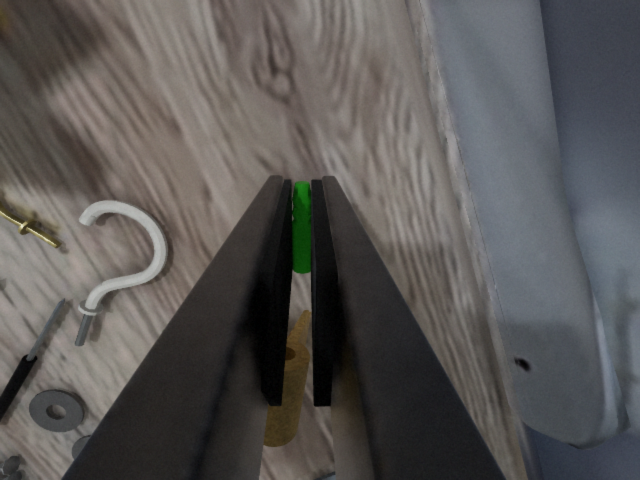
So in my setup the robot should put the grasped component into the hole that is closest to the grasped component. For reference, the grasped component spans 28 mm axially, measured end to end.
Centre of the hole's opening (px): (284, 353)
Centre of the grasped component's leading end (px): (302, 268)
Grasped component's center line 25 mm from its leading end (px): (302, 192)
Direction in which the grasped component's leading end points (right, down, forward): [-0.02, 0.91, 0.41]
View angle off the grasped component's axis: 60°
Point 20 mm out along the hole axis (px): (292, 301)
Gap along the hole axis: 32 mm
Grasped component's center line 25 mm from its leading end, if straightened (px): (314, 191)
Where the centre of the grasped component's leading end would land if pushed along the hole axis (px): (289, 353)
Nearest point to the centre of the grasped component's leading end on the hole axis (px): (297, 267)

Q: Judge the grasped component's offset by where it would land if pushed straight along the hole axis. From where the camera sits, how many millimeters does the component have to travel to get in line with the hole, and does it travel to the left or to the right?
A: 2 mm, to the left

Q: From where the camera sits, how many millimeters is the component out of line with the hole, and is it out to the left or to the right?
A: 2 mm, to the right

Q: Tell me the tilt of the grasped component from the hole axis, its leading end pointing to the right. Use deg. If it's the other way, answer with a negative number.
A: 8

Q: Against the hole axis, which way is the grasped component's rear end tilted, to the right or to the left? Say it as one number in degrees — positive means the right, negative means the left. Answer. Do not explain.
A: -8

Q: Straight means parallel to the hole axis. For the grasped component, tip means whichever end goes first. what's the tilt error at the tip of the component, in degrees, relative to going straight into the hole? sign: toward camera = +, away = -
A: -10°
